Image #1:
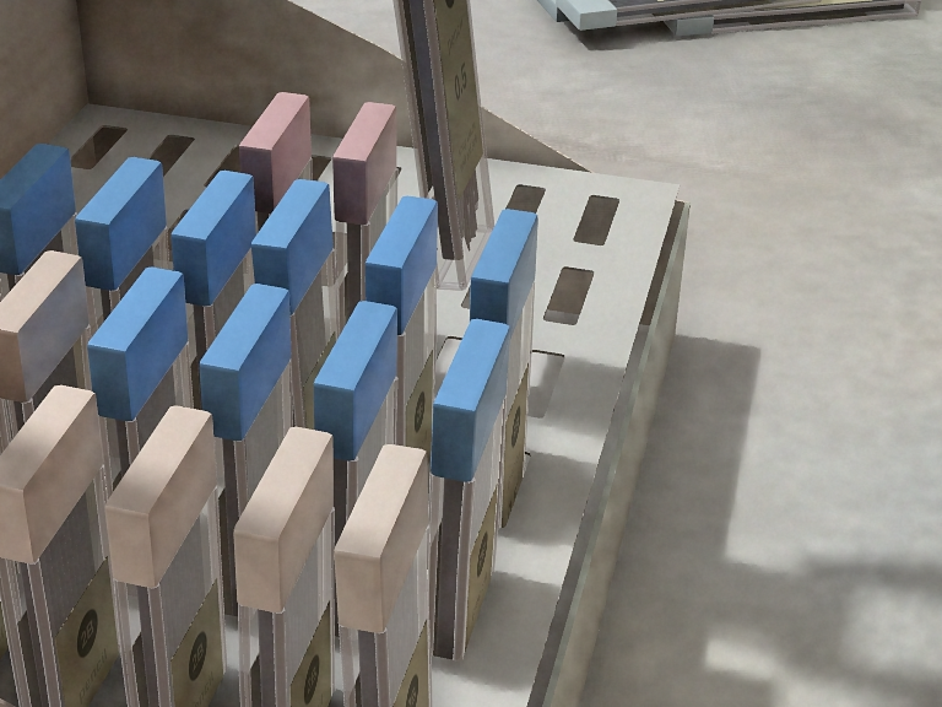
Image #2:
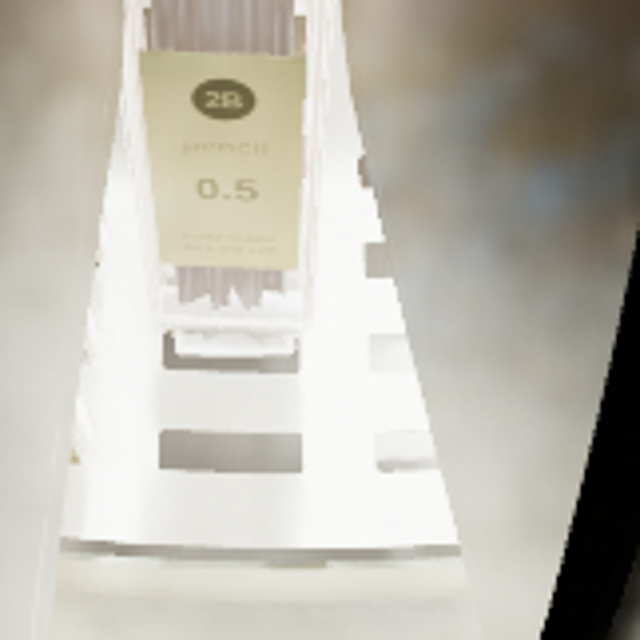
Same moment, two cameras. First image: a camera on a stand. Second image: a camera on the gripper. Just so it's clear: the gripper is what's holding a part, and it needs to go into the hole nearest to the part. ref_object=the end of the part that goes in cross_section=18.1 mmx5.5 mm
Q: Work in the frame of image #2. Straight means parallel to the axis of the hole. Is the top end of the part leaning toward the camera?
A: No
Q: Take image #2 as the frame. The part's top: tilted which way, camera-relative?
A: Away from the camera.
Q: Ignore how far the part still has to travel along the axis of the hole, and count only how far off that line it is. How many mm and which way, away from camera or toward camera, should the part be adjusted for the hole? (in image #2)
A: 1.7 mm away from the camera.
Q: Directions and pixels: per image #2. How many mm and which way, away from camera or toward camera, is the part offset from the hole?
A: 1.7 mm toward the camera.
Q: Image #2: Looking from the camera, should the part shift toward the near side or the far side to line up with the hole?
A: Far side
